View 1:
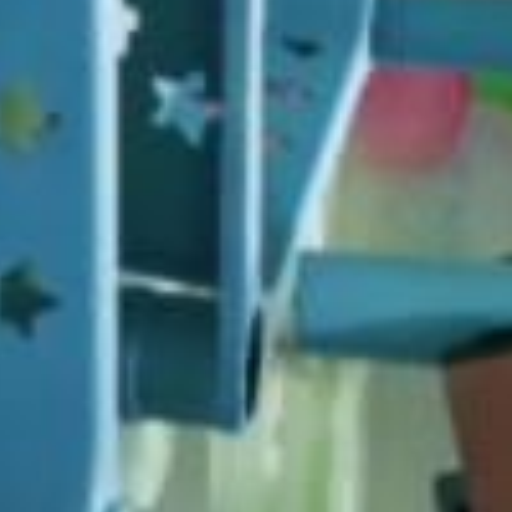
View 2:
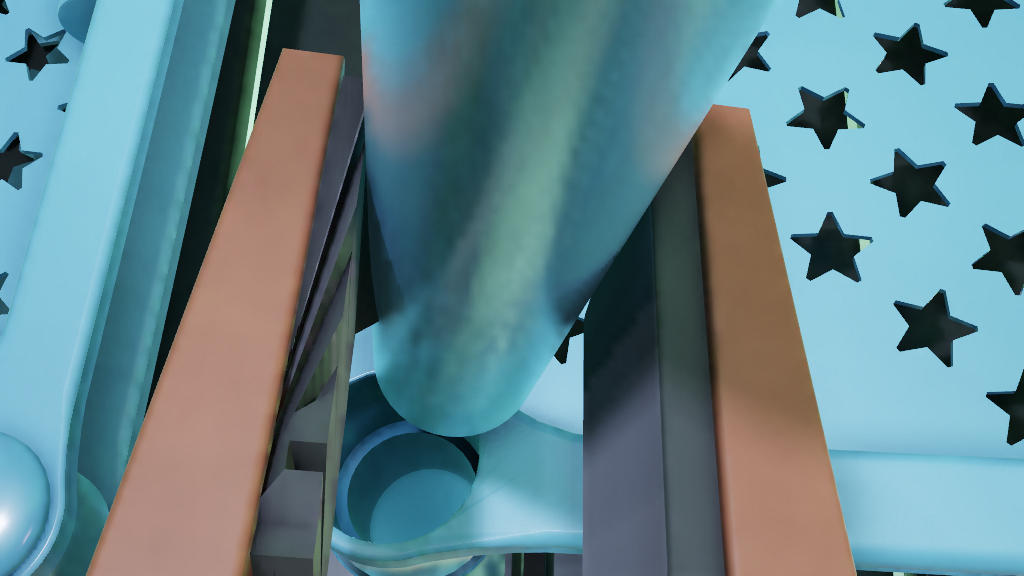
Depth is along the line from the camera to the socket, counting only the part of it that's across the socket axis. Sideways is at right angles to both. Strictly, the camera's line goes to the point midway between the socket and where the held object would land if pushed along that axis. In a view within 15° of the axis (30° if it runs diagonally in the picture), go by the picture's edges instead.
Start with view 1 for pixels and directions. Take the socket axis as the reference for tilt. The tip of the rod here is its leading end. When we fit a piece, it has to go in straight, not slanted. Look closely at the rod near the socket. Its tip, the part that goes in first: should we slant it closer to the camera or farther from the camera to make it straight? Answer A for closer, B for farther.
B

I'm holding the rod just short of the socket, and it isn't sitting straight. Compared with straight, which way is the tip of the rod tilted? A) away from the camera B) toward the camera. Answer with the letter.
B

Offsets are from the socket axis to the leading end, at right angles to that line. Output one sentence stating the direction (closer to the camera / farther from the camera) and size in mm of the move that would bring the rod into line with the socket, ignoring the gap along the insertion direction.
Move it 2 mm closer to the camera.

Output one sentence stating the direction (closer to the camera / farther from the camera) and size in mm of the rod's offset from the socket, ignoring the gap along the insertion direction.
The rod is 2 mm farther from the camera.

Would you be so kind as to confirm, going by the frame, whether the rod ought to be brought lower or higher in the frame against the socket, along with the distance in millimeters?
Lower, 12 mm

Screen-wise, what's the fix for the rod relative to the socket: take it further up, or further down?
Take it further down on the screen.
